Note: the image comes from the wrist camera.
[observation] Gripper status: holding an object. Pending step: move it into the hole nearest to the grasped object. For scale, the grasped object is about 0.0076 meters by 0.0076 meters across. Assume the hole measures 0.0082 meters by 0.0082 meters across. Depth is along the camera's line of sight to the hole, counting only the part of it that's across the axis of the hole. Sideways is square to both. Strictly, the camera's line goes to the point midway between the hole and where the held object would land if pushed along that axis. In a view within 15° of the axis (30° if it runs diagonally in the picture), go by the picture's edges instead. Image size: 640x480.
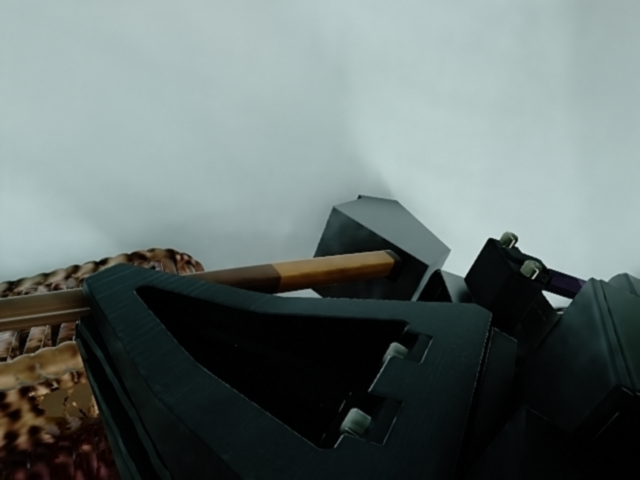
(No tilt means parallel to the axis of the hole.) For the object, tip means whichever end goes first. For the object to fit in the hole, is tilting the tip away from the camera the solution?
Yes
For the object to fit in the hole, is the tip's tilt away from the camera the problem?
No
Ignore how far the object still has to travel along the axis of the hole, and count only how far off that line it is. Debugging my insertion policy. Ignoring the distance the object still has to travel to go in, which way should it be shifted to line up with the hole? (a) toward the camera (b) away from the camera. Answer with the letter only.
b
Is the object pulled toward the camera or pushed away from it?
pulled
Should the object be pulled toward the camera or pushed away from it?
pushed
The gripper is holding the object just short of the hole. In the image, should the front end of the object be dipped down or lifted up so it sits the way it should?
up
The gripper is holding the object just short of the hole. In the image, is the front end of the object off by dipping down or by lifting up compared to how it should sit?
down
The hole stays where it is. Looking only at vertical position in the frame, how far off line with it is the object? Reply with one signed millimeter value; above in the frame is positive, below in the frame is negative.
+2.0 mm
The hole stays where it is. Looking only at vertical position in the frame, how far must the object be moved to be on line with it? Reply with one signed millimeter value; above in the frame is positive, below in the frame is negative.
-2.0 mm
